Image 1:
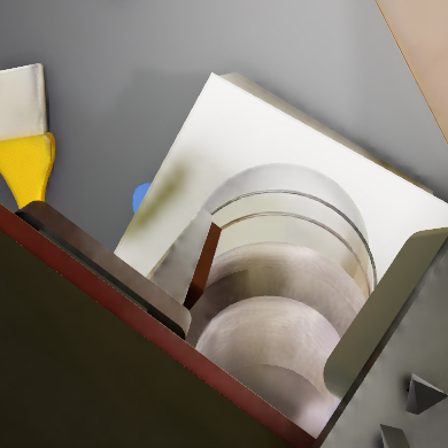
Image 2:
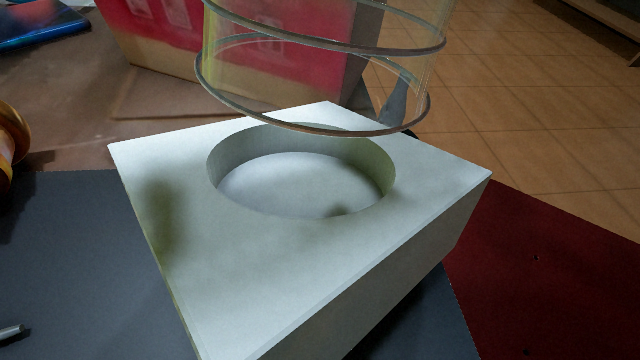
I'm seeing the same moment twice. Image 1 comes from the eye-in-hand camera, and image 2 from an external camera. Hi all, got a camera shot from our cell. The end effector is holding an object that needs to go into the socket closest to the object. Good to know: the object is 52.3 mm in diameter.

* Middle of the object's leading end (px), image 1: (276, 284)
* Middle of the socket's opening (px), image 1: (279, 253)
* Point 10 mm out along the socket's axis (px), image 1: (282, 260)
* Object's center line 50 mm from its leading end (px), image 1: (269, 376)
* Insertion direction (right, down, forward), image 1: [-0.06, -0.09, 0.99]
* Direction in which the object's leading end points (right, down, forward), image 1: [0.05, -0.22, 0.97]
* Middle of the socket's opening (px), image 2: (303, 156)
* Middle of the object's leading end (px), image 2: (317, 76)
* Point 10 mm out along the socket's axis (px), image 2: (305, 124)
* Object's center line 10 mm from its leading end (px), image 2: (325, 29)
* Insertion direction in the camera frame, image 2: [-0.08, 0.83, 0.56]
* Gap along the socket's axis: 23.6 mm
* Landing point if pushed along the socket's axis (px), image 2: (311, 163)
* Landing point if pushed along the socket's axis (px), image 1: (270, 265)
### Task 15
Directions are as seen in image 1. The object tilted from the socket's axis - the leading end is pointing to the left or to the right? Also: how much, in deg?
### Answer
Right, 6.2 deg
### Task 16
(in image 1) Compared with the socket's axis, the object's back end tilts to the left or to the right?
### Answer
Left
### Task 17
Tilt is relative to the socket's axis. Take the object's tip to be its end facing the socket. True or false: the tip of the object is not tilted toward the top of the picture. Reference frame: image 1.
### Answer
False
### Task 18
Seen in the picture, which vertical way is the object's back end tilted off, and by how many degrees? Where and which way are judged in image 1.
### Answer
Down, 7.8°
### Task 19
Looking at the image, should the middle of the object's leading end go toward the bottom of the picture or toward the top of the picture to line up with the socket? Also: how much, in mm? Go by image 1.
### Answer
Up, 3.6 mm
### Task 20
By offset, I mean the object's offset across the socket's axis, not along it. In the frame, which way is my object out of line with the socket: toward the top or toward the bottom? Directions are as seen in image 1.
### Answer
bottom
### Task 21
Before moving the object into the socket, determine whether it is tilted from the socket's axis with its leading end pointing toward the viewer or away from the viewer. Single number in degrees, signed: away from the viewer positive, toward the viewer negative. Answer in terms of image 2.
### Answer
8.6
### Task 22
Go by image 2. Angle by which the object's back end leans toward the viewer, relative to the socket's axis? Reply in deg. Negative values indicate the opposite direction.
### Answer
8.6
